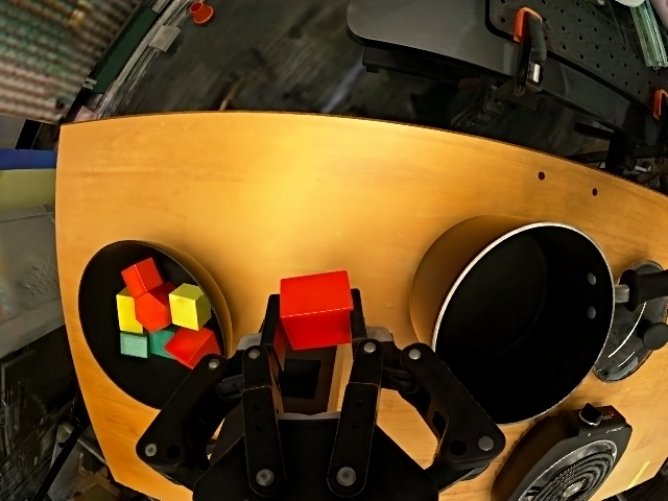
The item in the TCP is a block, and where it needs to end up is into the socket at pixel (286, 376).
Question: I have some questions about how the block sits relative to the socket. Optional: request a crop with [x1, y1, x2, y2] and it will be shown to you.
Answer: [210, 211, 500, 501]
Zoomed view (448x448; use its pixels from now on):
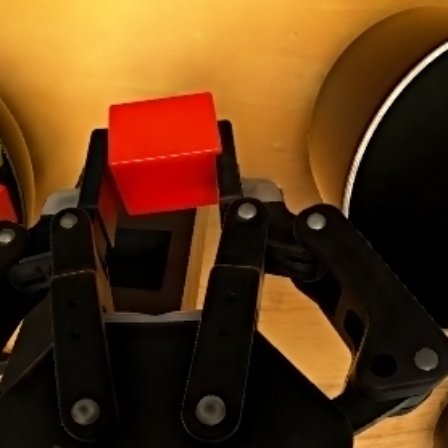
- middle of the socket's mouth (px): [117, 256]
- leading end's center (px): [174, 182]
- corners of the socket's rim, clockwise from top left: [81, 225], [172, 230], [160, 290], [61, 280]
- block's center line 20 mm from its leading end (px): [167, 152]
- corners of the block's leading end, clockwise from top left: [126, 161], [216, 149], [226, 204], [128, 216]
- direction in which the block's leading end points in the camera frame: [0.09, 0.71, 0.70]
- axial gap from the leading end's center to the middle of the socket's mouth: 30.8 mm
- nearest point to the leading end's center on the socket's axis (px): [101, 207]
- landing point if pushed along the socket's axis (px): [183, 232]

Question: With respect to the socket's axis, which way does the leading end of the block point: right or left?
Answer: right

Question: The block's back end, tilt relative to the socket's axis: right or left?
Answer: left

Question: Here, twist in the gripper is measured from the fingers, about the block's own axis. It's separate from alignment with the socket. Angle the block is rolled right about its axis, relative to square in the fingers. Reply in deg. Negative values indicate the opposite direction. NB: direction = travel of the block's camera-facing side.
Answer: 4

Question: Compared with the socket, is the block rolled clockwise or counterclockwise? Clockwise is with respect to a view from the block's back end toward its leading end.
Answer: counterclockwise

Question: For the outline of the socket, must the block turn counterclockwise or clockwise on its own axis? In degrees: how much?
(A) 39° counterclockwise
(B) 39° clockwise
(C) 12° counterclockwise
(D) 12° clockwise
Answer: D

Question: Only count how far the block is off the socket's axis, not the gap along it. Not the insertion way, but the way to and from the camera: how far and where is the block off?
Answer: 4.0 mm too far from the camera

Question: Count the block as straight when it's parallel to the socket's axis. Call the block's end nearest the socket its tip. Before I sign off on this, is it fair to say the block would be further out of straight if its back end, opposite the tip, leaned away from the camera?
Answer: No

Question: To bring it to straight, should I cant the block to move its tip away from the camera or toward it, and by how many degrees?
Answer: Tip toward the camera, 13°

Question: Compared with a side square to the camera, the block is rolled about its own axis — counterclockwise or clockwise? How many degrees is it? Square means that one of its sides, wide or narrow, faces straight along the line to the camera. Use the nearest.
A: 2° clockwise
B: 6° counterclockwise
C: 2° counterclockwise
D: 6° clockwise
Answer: D
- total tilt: 13°
